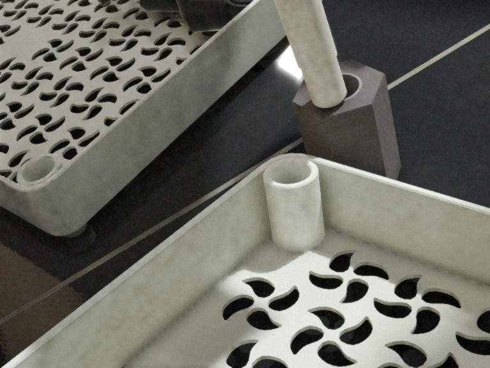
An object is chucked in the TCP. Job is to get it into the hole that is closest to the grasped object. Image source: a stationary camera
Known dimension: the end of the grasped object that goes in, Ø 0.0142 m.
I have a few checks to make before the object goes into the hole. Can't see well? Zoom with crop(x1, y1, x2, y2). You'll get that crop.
crop(250, 0, 440, 190)
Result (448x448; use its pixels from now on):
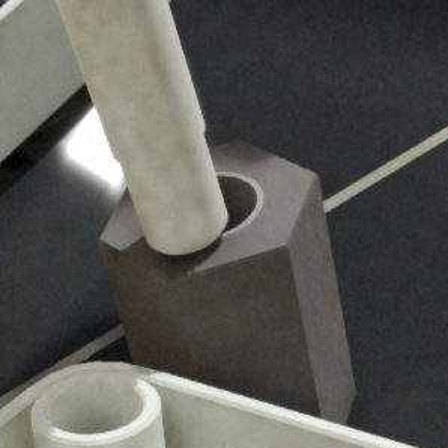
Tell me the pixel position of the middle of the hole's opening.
(207, 206)
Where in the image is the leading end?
(188, 231)
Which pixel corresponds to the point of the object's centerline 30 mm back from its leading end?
(133, 65)
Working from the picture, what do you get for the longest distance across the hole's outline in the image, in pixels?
102 px
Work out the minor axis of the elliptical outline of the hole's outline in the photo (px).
59 px
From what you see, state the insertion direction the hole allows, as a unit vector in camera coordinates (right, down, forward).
[0.27, 0.71, 0.66]
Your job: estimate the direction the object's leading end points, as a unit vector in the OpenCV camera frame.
[0.33, 0.70, 0.63]
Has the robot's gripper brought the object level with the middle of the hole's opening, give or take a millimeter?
yes
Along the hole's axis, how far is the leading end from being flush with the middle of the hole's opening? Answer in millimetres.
0.8 mm
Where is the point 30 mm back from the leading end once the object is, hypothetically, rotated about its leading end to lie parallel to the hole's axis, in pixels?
(147, 63)
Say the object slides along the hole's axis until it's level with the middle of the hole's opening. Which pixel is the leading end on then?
(189, 235)
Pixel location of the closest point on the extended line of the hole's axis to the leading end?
(206, 202)
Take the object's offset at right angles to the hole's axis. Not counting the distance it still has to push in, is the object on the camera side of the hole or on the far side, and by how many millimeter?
On the camera side, 6.1 mm.
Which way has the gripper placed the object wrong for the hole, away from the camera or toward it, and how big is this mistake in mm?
Toward the camera, 6.1 mm.
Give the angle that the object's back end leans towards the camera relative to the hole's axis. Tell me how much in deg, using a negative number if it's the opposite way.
-1
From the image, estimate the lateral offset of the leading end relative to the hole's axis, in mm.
7.1 mm
